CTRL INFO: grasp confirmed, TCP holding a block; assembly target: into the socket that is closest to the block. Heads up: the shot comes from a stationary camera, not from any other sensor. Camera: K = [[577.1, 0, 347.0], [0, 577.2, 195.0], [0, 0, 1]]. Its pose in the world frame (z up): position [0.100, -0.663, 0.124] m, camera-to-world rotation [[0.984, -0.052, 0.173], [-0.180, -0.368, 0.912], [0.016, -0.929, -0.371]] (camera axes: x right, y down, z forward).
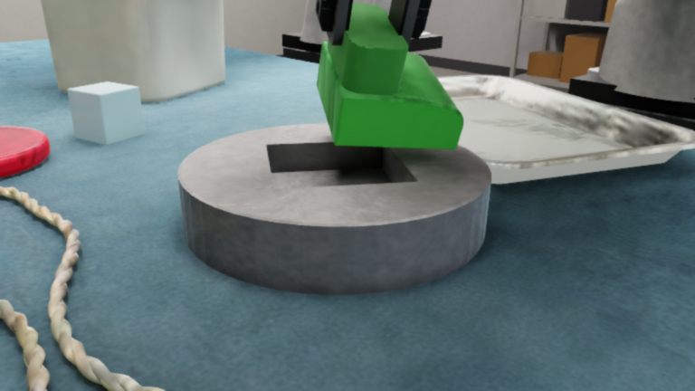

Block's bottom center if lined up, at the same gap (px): x=335, y=126
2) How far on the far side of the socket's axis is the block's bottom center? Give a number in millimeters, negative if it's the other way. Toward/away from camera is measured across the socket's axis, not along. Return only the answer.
24.2
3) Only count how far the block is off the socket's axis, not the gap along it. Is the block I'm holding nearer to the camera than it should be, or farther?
It's farther than it should be.
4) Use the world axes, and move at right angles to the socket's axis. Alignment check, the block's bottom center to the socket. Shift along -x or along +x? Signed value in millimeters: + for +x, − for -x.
-28.2
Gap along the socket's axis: 18.2 mm
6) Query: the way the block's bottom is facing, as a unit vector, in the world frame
[-0.09, 0.26, -0.96]
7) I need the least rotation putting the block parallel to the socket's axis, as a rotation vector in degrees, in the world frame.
[-15, -5, 0]
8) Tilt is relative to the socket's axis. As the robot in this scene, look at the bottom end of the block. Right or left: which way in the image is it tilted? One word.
left
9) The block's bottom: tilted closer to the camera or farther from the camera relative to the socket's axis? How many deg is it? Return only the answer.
Farther, 13.8°
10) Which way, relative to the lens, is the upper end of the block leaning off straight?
Toward the lens
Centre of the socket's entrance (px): x=335, y=161
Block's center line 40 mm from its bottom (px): x=397, y=45
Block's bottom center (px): x=382, y=116
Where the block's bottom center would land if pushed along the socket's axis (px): x=380, y=148
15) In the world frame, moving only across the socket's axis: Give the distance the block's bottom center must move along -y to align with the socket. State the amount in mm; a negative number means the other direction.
18.8
